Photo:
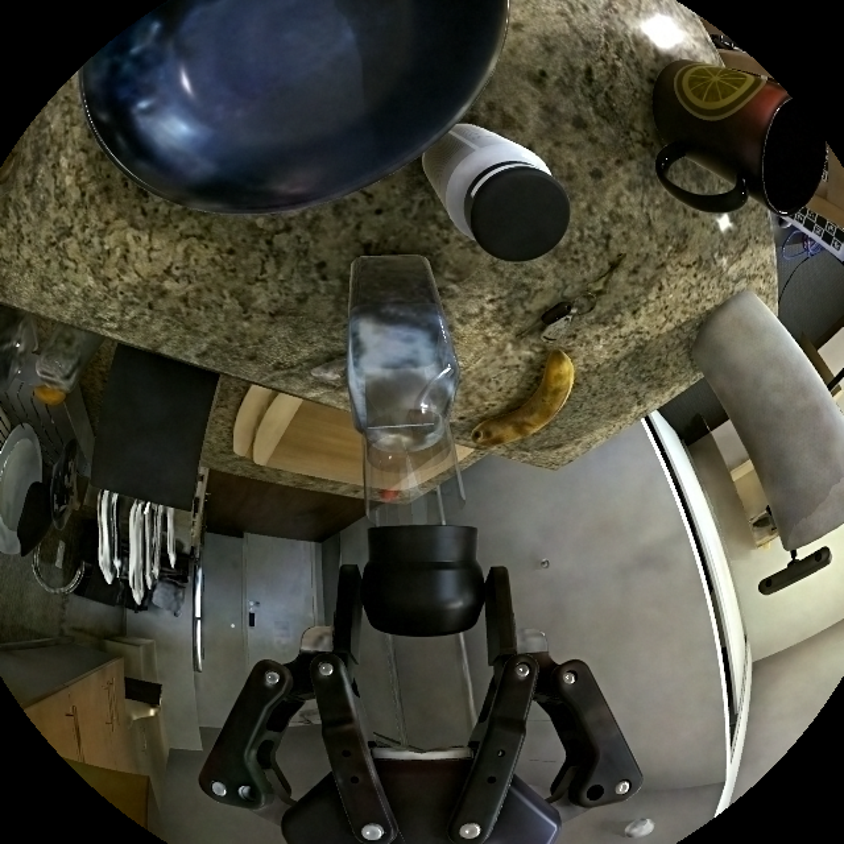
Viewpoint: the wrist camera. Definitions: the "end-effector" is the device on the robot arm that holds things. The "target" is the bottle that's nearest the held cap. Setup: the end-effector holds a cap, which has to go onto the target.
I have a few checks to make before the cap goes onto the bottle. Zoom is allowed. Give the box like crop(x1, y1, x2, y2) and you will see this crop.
crop(310, 460, 550, 700)
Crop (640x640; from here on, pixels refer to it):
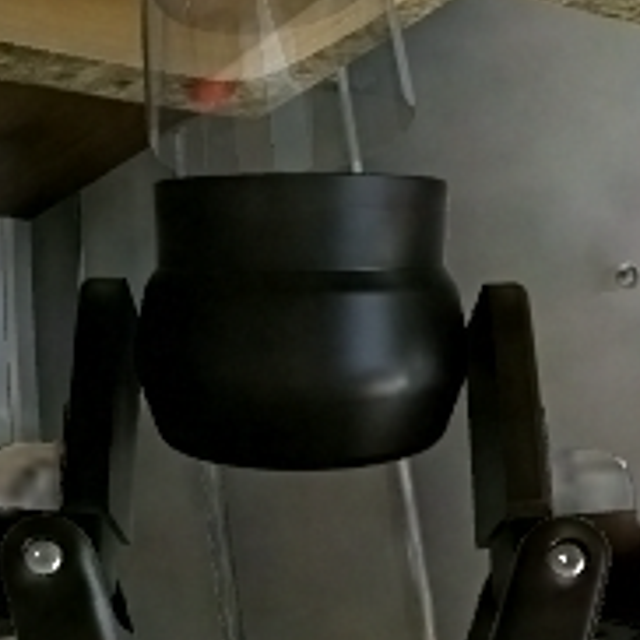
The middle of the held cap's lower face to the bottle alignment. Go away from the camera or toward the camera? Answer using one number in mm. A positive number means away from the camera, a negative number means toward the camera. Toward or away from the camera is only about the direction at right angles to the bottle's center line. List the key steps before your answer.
Leading end at (300, 186), bottle at (284, 142)
Gap along the axis ≈ 7.7 mm
Pushed straight on, it lands at (294, 142)
Its miss has a component of 1.5 px away from the camera
Scale that way ≈ 1.9 px/mm
Offset = 1.5 / 1.9 = 0.8 mm
Answer: -0.8
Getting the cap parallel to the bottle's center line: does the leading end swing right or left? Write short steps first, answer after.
Leading end at (300, 186)
30 mm back along its center line: (301, 369)
If it were straight, that would be at (326, 369)
The difference has a component of 24.7 px left
At about 6.49 px/mm, that's 24.7 / 6.49 = 3.8 mm
Its rear end leans asin(3.8 / 30) = 7° that way, so its leading end points right
Answer: Left
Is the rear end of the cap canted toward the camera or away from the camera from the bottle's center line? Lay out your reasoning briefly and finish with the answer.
If it were straight, the cap would be seen about 75° from end-on
It's seen about 85° from end-on
Its rear end leans 85 - 75 = 10° away from the camera, so its leading end points toward the camera
Answer: Away
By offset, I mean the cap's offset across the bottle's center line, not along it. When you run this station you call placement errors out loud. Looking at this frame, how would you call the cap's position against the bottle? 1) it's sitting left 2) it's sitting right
2
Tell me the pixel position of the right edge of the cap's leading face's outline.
(447, 183)
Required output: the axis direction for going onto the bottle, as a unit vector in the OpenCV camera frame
[-0.13, -0.82, 0.55]
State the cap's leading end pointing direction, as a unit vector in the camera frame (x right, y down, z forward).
[0.00, -0.92, 0.39]
